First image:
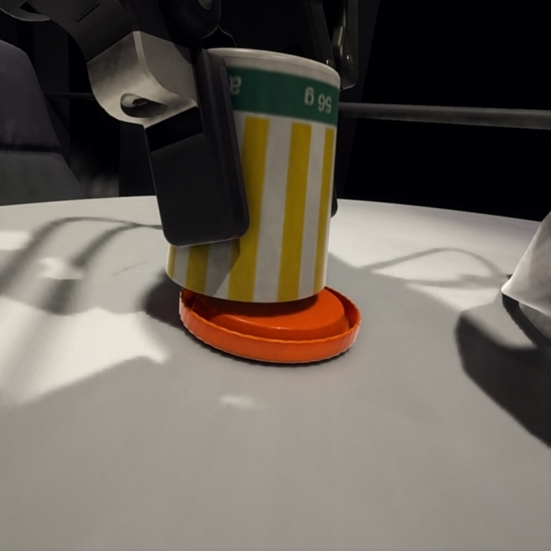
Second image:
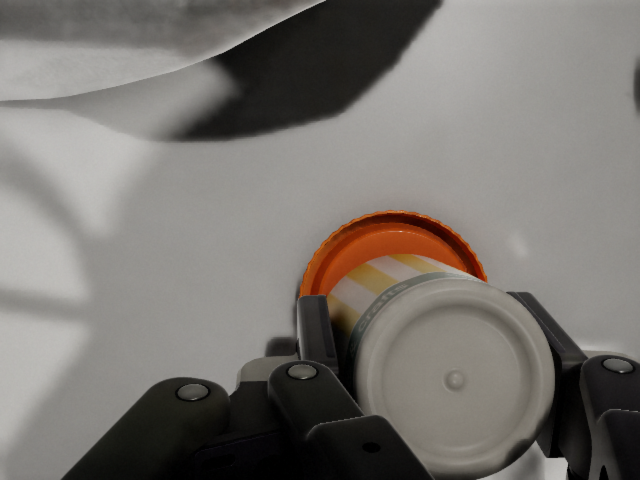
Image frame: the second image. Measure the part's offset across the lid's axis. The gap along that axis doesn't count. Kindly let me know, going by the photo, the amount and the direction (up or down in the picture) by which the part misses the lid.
Down, 9.0 mm

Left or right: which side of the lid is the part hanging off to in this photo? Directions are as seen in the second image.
right
